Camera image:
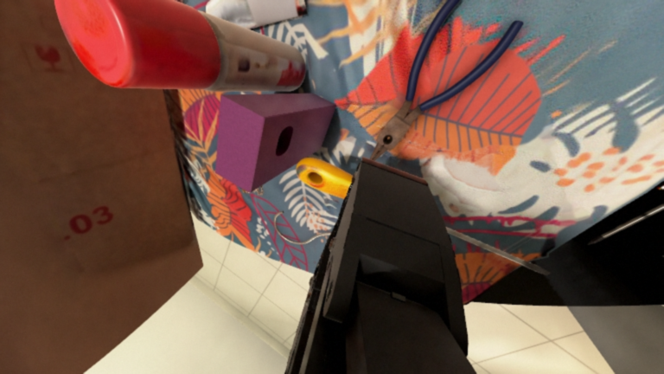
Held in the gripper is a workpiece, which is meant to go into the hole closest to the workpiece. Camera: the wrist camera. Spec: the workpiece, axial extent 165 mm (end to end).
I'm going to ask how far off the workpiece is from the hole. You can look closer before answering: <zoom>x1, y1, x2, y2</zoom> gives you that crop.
<zoom>250, 120, 350, 220</zoom>
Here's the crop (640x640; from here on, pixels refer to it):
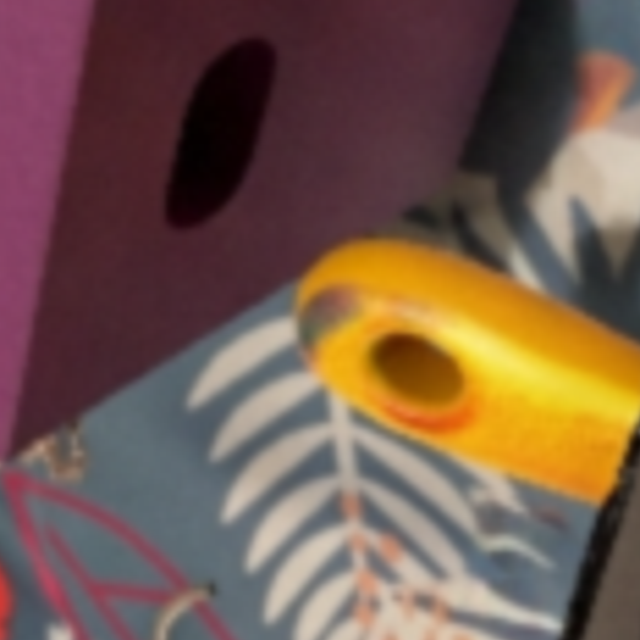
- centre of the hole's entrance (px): [221, 136]
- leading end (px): [300, 287]
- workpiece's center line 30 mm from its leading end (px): [557, 400]
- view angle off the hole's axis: 65.5 degrees
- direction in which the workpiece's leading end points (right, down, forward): [-0.91, -0.40, 0.12]
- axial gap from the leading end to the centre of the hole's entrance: 11.3 mm
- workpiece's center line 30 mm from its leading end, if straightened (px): [546, 422]
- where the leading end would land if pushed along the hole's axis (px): [211, 238]
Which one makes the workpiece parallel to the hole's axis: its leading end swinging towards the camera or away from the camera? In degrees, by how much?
away, 0.5 degrees
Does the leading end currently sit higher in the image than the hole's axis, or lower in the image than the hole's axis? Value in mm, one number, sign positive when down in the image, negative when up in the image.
+9.7
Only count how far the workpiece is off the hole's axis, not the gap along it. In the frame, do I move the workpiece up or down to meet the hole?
up
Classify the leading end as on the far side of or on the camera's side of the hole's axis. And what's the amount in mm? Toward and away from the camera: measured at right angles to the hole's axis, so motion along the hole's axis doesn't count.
far side, 9.5 mm
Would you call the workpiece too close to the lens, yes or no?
No
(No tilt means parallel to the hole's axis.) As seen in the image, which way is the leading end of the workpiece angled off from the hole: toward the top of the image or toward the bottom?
bottom
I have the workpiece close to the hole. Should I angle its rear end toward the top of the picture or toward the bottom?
Bottom
